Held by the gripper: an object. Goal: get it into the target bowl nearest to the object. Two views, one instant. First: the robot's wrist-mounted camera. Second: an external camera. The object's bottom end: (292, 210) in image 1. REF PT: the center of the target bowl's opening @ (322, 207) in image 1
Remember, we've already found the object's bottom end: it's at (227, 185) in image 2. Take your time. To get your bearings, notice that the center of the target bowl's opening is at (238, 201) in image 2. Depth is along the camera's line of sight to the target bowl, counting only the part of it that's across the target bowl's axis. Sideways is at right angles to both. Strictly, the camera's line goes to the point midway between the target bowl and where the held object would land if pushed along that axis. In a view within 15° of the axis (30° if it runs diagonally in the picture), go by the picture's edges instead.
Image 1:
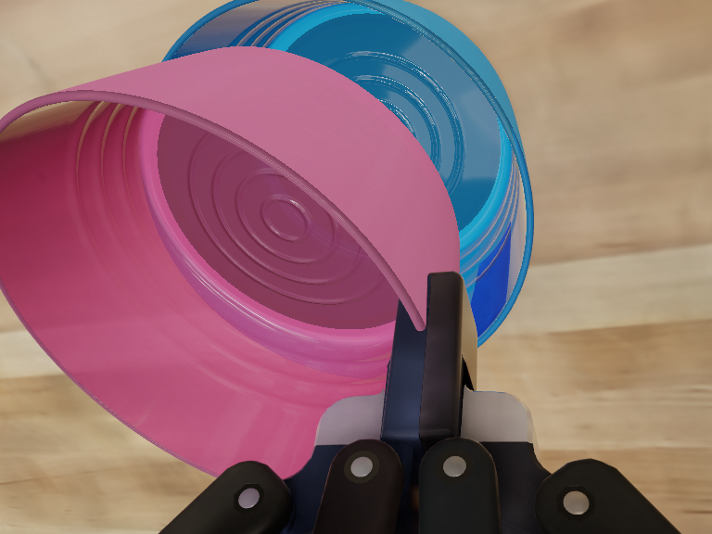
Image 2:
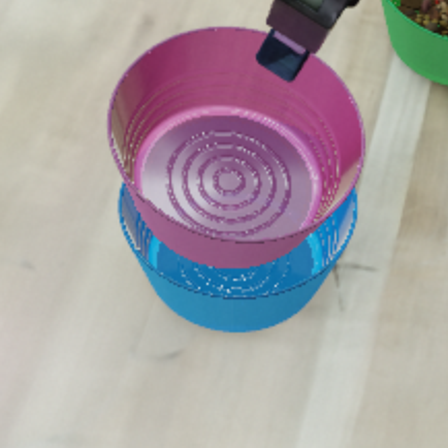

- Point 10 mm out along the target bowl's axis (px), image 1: (308, 223)
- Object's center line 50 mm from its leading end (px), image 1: (191, 337)
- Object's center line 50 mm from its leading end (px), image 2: (239, 128)
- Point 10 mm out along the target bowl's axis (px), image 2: (239, 188)
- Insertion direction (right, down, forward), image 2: [-0.09, 0.61, 0.79]
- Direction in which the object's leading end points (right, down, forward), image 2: [-0.20, 0.48, 0.86]
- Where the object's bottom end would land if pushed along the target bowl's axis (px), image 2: (227, 201)
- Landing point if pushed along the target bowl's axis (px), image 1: (310, 191)
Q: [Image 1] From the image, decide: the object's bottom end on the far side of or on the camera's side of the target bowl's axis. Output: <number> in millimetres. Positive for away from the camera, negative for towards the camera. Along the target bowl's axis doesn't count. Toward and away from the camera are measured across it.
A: -1
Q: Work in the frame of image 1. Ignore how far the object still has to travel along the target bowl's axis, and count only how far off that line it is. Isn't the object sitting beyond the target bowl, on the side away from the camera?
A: No
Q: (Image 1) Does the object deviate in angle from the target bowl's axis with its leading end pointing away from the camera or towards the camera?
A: Towards
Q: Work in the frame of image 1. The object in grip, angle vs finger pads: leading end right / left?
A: Right
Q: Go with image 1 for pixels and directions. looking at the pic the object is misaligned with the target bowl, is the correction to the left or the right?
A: to the right
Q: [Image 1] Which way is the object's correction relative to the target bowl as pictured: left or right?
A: Right
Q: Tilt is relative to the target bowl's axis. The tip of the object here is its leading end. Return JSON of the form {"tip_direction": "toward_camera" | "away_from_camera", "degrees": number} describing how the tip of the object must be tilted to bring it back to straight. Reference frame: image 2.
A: {"tip_direction": "toward_camera", "degrees": 8}
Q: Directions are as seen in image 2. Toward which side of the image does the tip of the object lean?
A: Left
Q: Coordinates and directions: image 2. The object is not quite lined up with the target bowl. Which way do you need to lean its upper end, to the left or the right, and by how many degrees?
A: To the left, 6°
